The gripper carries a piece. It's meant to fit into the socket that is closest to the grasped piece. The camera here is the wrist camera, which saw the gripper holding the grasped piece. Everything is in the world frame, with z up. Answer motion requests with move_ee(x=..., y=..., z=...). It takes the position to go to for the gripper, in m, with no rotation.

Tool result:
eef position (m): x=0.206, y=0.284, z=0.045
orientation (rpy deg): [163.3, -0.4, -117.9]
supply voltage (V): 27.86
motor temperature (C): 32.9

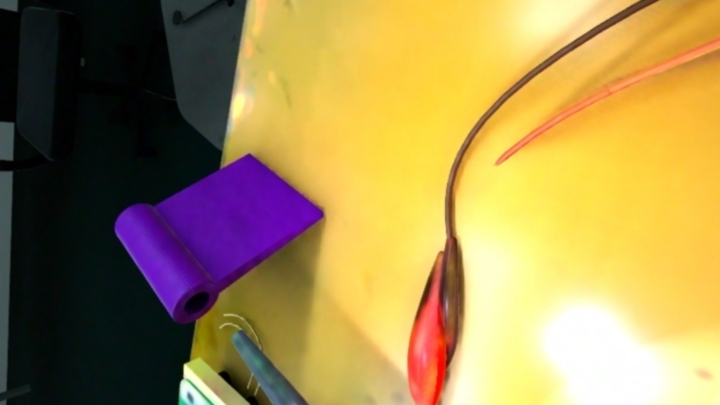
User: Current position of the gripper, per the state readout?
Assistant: x=0.206, y=0.284, z=0.045
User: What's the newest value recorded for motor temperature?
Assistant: 32.9 C
